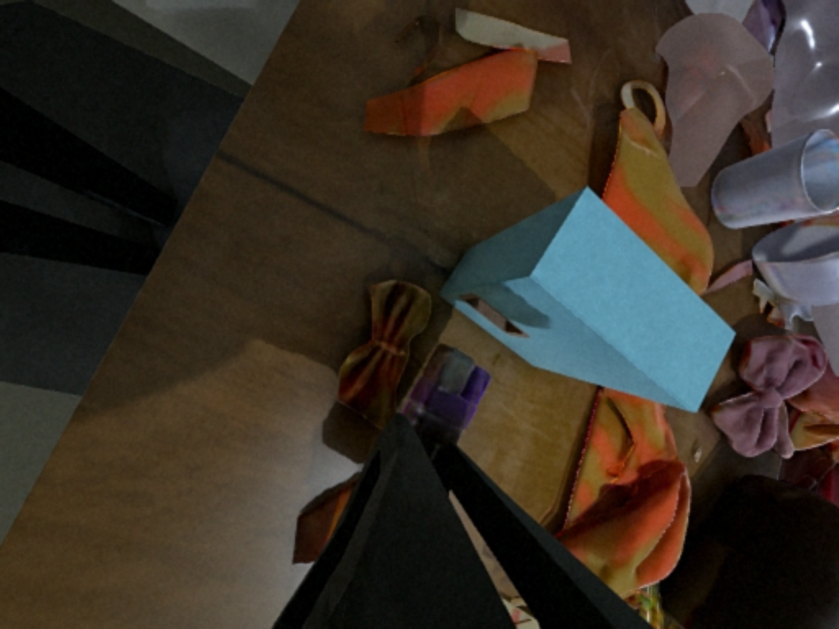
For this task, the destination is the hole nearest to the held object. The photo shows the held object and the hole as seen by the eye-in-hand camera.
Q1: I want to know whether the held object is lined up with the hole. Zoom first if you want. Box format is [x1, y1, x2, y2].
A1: [400, 290, 610, 500]
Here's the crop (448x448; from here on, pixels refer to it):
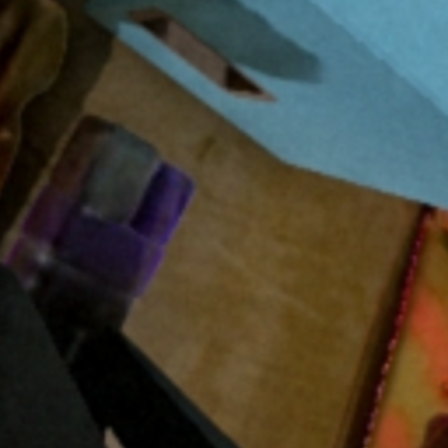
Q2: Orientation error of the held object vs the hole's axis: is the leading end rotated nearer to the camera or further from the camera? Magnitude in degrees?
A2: Nearer, 1°
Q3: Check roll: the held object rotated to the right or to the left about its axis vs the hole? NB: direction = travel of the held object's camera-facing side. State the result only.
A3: Right
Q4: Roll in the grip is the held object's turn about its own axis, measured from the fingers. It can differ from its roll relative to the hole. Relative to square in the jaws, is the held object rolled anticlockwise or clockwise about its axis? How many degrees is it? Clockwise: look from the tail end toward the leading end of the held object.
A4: Clockwise, 11°
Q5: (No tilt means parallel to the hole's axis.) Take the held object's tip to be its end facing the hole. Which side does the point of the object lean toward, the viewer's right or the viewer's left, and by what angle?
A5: The viewer's left, 4°
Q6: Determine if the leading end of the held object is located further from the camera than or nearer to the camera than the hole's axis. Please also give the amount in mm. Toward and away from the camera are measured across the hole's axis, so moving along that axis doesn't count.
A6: Hard to tell from this view: probably between 7.0 mm nearer and 4.0 mm further. I'd look again from closer, or from another side.
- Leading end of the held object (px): [143, 142]
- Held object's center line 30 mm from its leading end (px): [59, 300]
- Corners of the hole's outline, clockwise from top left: [135, 20], [167, 16], [267, 94], [225, 89]
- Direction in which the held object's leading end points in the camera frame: [0.49, -0.86, 0.14]
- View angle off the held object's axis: 85°
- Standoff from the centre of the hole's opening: 19.5 mm
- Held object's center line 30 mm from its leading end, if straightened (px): [47, 292]
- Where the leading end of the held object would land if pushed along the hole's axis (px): [201, 50]
